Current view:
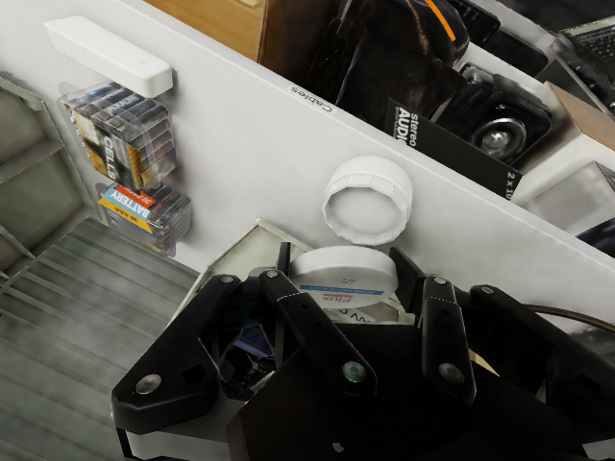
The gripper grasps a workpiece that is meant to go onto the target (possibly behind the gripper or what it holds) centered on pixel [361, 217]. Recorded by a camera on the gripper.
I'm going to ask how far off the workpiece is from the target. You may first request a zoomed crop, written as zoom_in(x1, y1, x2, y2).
zoom_in(210, 100, 430, 320)
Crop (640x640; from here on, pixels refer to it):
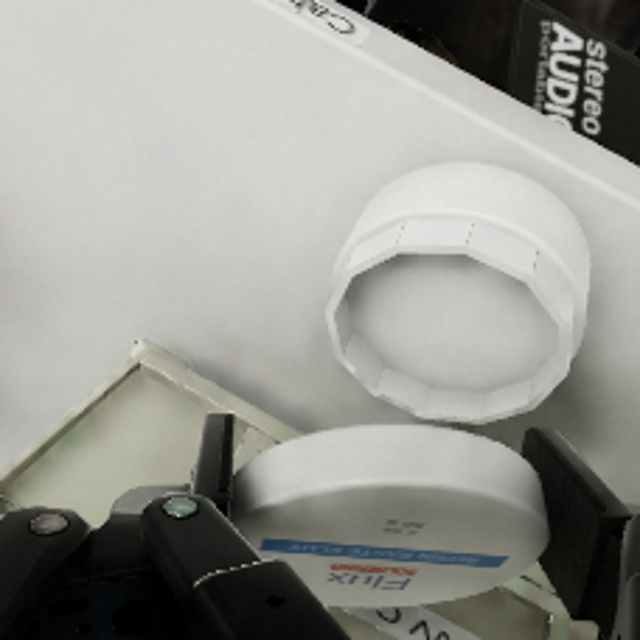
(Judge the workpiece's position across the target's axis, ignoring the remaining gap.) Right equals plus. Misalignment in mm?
-2.9 mm
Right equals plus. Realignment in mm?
2.9 mm
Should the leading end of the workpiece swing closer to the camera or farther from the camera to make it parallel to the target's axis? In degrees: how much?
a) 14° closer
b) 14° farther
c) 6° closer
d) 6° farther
d
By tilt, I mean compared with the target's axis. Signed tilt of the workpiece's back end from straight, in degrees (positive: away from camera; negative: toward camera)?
+6°
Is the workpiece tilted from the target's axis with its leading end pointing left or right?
left
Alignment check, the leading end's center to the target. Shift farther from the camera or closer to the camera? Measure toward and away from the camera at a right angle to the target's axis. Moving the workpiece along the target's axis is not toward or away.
closer
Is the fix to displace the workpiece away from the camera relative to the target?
No
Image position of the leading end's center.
(379, 500)
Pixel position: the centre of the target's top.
(442, 343)
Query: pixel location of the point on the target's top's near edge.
(472, 248)
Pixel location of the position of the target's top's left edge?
(326, 309)
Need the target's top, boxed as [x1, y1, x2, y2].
[327, 245, 569, 423]
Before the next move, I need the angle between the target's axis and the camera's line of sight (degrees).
45°
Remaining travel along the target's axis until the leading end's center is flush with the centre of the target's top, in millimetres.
43.1 mm
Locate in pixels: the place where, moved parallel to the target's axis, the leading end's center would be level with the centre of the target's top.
(425, 356)
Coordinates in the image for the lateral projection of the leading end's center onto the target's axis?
(398, 488)
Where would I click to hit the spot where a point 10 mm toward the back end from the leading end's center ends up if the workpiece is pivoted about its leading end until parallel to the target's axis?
(366, 540)
